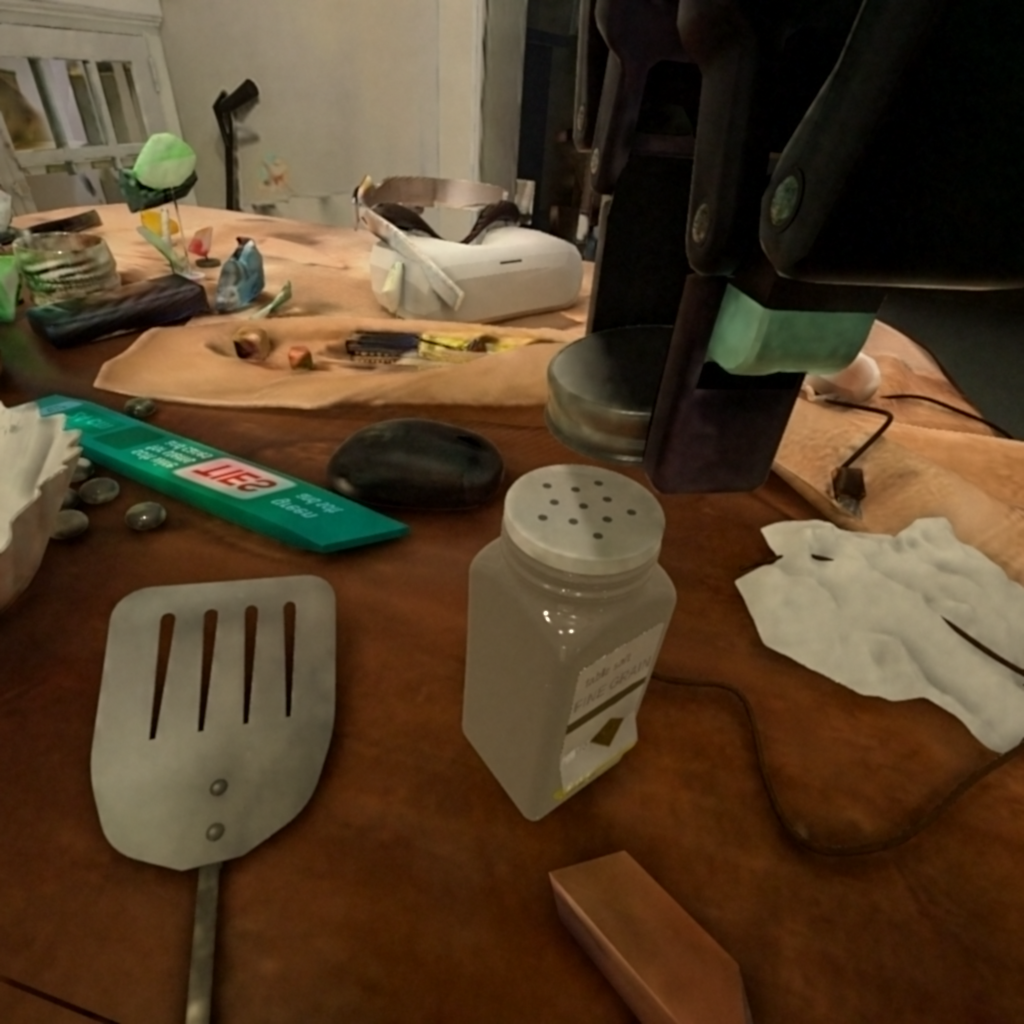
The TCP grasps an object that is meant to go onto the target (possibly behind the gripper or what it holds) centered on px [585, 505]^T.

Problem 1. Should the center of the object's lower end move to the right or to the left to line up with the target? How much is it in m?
Left, 0.0099 m

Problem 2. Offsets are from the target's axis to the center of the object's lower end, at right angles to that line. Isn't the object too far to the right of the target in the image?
Yes

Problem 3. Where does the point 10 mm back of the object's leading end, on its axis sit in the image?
(651, 368)

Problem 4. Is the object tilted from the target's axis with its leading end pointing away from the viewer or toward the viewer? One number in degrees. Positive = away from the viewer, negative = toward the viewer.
3

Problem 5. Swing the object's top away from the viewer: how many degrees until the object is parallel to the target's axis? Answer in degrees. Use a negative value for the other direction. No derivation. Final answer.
3

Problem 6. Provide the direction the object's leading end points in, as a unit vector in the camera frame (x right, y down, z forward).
[0.08, 0.79, 0.61]

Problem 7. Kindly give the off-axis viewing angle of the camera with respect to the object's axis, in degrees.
61 deg

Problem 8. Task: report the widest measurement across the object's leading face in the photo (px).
215 px

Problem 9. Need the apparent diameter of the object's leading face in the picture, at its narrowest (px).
103 px

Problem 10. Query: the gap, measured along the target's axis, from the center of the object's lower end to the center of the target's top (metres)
0.0270 m

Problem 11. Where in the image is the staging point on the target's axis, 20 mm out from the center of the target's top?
(598, 433)

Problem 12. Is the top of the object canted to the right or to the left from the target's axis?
Left

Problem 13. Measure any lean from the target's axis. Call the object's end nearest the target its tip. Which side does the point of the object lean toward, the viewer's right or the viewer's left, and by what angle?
The viewer's right, 8°

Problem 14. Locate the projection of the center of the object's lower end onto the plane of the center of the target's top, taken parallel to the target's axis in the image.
(625, 512)

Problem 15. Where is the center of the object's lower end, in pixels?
(648, 412)
